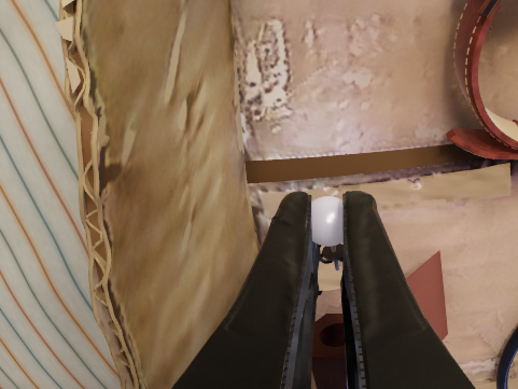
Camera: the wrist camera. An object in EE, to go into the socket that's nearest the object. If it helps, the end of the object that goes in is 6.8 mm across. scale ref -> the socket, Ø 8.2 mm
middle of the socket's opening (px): (338, 334)
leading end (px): (337, 269)
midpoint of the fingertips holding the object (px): (328, 212)
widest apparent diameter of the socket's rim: 39 px
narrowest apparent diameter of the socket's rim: 23 px
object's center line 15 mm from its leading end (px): (326, 215)
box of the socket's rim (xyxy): [319, 322, 358, 346]
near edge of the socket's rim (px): (340, 346)
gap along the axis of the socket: 15.4 mm
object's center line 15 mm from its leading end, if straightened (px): (325, 204)
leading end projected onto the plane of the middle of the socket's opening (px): (349, 328)

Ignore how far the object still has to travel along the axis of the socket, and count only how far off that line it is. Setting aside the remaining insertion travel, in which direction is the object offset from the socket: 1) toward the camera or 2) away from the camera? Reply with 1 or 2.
2

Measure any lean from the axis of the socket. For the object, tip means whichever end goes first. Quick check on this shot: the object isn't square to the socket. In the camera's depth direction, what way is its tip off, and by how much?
Away from the camera, 15°

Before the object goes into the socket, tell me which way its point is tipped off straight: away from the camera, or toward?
Away

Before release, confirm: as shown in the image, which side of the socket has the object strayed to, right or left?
Right

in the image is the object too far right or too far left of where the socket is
too far right
